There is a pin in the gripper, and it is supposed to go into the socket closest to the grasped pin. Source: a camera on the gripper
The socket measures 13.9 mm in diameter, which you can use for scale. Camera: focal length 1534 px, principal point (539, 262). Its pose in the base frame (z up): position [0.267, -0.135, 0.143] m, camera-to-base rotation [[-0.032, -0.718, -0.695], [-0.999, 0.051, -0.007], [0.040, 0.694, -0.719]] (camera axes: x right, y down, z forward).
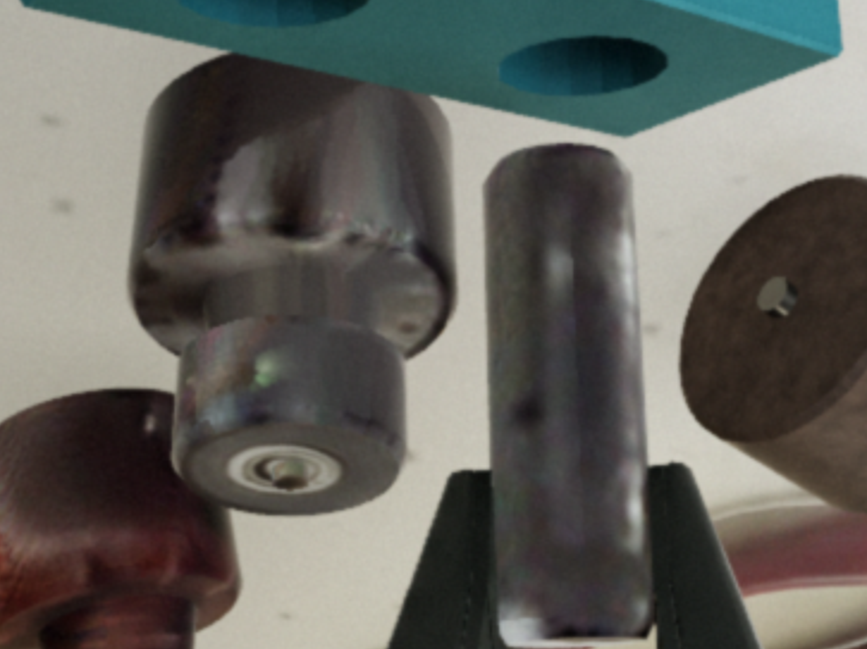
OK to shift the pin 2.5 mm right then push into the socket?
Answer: Not yet. Swing the pin's back end 5° to the far side, pivoting on its leading end. Then make that move, and push it straight in.
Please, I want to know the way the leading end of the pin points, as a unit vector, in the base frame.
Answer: [0.47, -0.01, -0.88]
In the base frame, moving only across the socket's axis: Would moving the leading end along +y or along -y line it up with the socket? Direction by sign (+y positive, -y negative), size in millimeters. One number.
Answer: -2.5
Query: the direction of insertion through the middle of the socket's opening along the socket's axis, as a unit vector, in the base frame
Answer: [0.55, 0.00, -0.84]
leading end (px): (557, 166)
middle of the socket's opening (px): (582, 67)
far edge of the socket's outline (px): (583, 96)
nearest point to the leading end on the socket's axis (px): (588, 163)
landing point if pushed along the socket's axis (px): (552, 71)
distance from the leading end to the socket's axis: 2.5 mm
